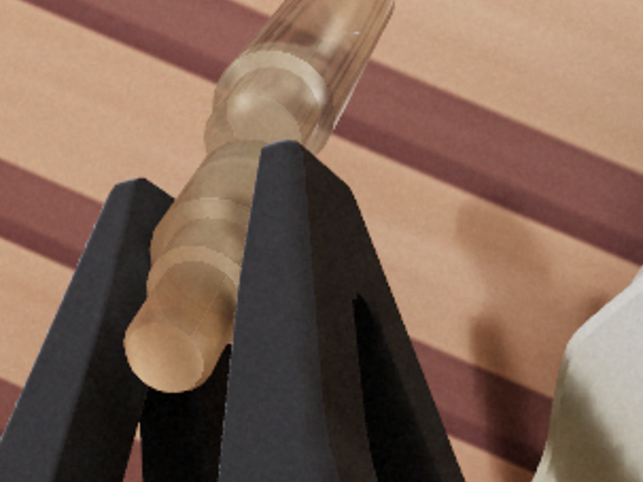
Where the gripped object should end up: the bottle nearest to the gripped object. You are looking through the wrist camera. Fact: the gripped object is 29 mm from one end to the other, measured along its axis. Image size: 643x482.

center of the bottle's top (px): (252, 141)
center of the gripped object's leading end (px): (256, 201)
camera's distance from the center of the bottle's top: 14.4 cm
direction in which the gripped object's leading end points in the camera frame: [0.27, -0.39, 0.88]
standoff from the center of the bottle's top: 4.0 mm
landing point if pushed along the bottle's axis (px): (265, 188)
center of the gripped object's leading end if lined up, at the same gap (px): (244, 154)

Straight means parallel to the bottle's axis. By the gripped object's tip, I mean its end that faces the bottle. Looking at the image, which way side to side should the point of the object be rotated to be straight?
Left

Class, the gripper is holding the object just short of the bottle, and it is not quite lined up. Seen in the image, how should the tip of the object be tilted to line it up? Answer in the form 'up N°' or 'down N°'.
down 6°

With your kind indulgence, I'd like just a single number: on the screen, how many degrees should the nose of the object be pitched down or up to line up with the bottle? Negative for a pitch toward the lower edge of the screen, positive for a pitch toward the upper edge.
-6°

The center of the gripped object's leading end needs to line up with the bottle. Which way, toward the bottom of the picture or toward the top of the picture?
up

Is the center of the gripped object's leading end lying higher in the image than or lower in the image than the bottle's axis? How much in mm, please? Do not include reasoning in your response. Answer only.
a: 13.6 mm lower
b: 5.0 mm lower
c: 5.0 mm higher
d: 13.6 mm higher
b
